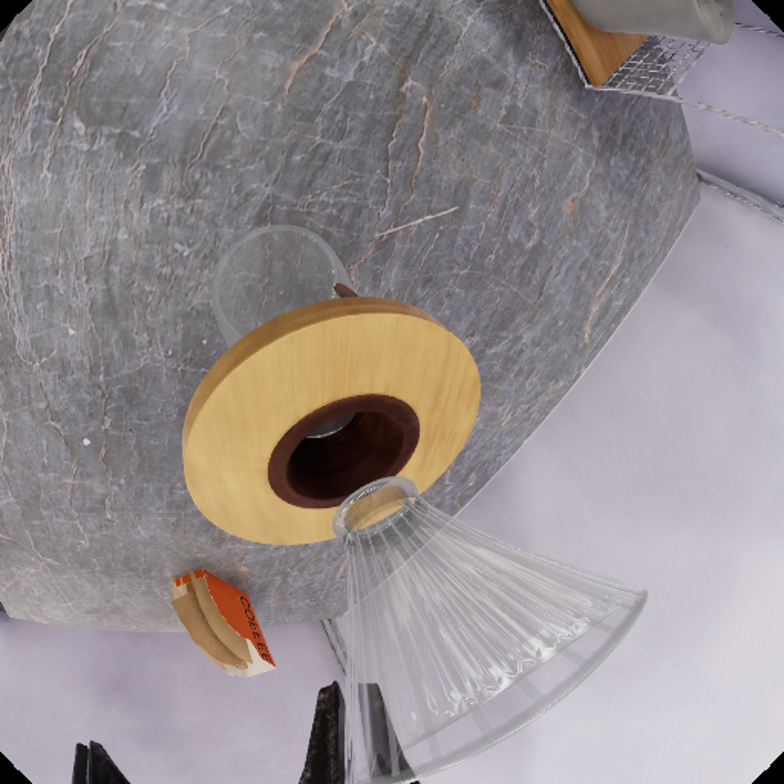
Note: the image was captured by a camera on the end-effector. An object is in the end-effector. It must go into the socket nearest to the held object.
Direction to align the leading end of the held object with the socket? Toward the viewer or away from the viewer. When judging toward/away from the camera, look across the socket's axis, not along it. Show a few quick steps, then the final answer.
Leading end at (374, 508), socket at (348, 459)
Gap along the axis ≈ 20.7 mm
Pushed straight in, it lands at (352, 466)
Its miss has a component of 7.9 px away from the viewer
Scale that way ≈ 1.53 px/mm
Offset = 7.9 / 1.53 = 5.2 mm
Final answer: toward
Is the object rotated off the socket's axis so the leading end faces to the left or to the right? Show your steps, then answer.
Leading end at (374, 508)
50 mm back along its center line: (451, 626)
If it were straight, that would be at (444, 632)
The difference has a component of 8.8 px to the right
At about 3.37 px/mm, that's 8.8 / 3.37 = 2.6 mm
Its rear end leans asin(2.6 / 50) = 3° that way, so its leading end points to the left
Final answer: left
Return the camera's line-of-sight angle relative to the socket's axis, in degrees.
54°
